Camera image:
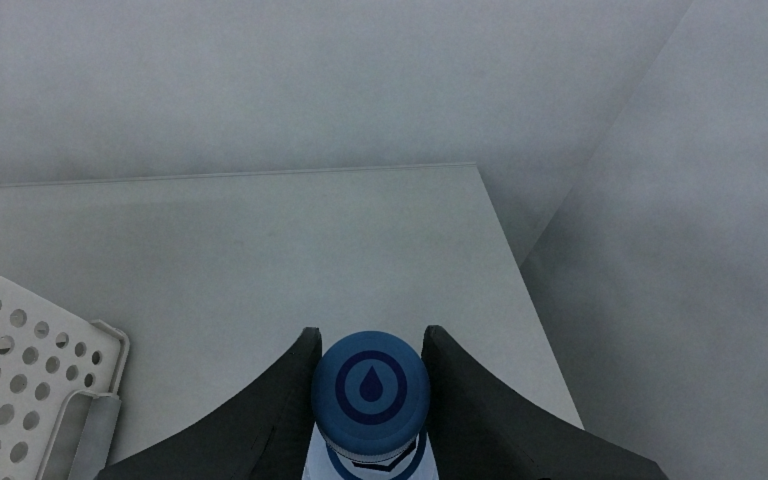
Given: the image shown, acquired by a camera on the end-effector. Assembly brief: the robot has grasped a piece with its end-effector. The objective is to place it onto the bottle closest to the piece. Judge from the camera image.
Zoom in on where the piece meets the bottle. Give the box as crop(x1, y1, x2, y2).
crop(240, 280, 440, 480)
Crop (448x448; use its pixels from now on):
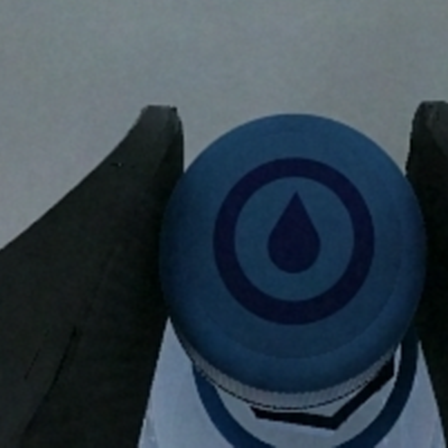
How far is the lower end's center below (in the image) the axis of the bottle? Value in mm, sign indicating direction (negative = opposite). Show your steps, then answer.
Lower end at (291, 267), bottle at (308, 319)
Gap along the axis ≈ 10.8 mm
Pushed straight on, it lands at (289, 286)
Its miss has a component of 32.6 px up in the image
Scale that way ≈ 8.08 px/mm
Offset = 32.6 / 8.08 = 4.0 mm
Final answer: -4.0
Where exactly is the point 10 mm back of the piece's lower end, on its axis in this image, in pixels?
(293, 244)
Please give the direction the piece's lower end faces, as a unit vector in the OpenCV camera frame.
[-0.05, 0.61, 0.79]
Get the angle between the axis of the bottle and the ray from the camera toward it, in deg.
10
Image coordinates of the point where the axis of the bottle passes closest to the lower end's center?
(311, 302)
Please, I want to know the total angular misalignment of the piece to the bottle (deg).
1
